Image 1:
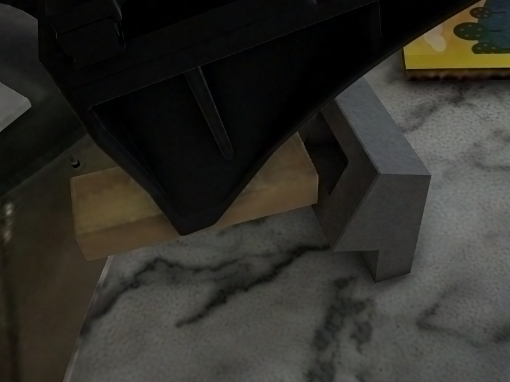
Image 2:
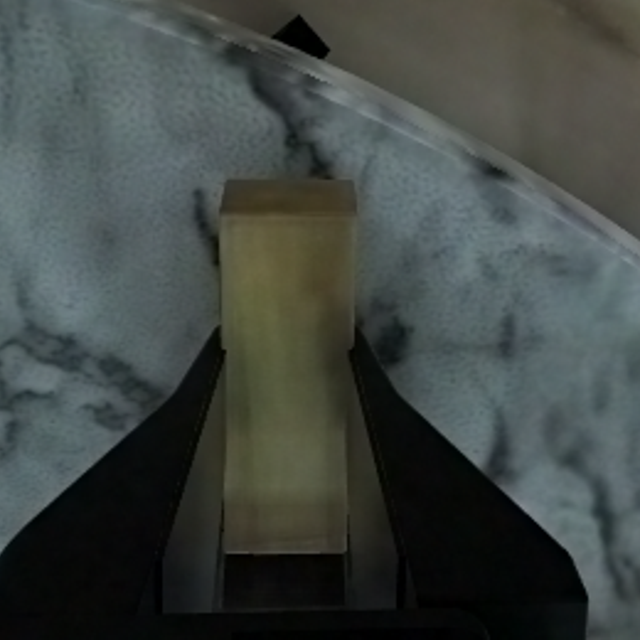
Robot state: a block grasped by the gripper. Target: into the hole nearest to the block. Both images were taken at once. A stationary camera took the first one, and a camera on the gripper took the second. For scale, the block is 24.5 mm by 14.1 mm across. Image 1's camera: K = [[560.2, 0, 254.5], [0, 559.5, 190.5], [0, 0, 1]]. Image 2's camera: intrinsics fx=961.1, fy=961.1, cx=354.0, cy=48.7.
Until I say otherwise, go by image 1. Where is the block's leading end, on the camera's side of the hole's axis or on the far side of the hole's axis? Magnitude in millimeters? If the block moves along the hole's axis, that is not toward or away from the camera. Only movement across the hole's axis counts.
far side, 4.2 mm

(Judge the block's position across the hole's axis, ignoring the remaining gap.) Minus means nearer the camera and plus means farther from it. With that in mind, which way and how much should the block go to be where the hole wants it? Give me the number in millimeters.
-4.2 mm

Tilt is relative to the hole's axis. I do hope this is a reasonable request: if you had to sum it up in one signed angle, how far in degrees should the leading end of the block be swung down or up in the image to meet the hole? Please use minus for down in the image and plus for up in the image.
-16°

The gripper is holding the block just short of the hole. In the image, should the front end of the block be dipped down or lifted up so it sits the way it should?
down

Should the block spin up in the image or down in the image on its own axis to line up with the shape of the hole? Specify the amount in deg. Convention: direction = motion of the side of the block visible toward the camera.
up, 1 degree

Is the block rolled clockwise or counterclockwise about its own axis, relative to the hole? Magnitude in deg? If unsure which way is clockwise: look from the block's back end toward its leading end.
clockwise, 1 degree

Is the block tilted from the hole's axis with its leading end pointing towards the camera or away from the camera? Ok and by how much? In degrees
towards, 15 degrees
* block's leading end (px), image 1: (306, 163)
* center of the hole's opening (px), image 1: (324, 152)
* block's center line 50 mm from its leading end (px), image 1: (158, 199)
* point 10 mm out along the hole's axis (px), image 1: (297, 150)
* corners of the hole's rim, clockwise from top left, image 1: (319, 109), (349, 161), (329, 196), (303, 143)
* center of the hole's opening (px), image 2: (283, 566)
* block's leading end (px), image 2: (286, 527)
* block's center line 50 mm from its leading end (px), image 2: (288, 316)
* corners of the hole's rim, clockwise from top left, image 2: (222, 530), (345, 526), (348, 605), (217, 609)
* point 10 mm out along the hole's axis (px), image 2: (283, 544)
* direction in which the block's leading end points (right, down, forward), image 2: [-0.03, 0.95, 0.30]
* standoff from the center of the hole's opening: 4.2 mm
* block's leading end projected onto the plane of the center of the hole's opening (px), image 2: (286, 537)
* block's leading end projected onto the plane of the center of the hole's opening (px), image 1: (317, 163)

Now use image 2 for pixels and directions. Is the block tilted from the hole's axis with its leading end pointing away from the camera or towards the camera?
towards

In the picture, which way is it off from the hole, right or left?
right

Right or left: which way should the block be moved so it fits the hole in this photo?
left
